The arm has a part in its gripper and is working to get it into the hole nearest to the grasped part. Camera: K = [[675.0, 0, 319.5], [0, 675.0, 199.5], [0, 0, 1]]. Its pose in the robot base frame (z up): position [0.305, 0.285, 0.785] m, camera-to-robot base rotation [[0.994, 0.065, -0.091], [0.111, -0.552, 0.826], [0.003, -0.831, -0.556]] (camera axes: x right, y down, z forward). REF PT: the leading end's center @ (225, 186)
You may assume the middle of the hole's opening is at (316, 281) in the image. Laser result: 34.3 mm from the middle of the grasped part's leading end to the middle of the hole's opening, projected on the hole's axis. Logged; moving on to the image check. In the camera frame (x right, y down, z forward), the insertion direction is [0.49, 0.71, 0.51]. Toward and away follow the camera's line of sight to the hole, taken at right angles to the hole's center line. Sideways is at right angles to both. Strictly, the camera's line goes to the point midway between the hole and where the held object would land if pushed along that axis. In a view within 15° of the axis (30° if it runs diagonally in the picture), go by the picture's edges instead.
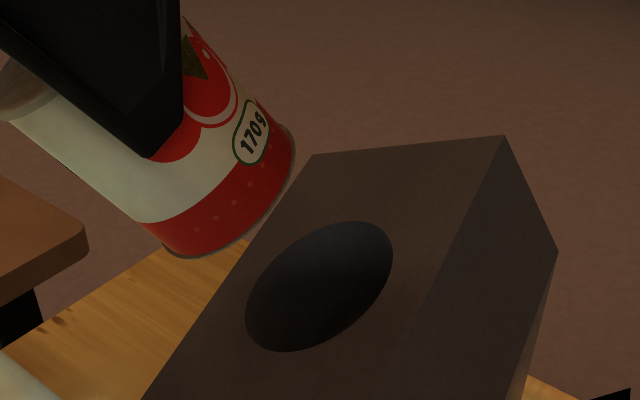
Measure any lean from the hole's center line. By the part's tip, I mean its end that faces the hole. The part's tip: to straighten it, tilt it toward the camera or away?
Toward, by 7°.
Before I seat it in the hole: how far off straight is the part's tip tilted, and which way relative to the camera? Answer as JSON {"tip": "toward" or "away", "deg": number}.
{"tip": "away", "deg": 7}
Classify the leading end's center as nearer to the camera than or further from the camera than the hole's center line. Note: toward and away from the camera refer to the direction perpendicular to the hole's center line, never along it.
further
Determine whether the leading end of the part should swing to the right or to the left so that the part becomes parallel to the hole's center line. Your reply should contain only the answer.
left
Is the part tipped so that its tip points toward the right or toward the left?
Its tip points toward the right.
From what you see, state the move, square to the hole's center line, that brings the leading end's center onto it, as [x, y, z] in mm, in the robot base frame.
[9.2, -9.6, 4.3]
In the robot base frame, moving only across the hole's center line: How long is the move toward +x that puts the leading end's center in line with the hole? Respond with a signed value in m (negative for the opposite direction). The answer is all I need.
0.0092
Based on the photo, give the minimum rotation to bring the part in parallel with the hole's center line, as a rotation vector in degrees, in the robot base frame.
[-9, 3, -5]
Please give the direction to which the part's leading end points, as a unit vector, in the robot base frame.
[0.52, 0.25, -0.82]
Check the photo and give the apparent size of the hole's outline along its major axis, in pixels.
170
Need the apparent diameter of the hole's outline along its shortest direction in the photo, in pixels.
100
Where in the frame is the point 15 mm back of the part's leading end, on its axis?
(189, 153)
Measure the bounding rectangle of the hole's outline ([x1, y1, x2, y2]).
[245, 220, 392, 351]
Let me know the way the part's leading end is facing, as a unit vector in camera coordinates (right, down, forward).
[0.54, 0.57, 0.62]
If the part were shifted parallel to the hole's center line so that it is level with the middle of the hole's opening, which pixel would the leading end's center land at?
(289, 269)
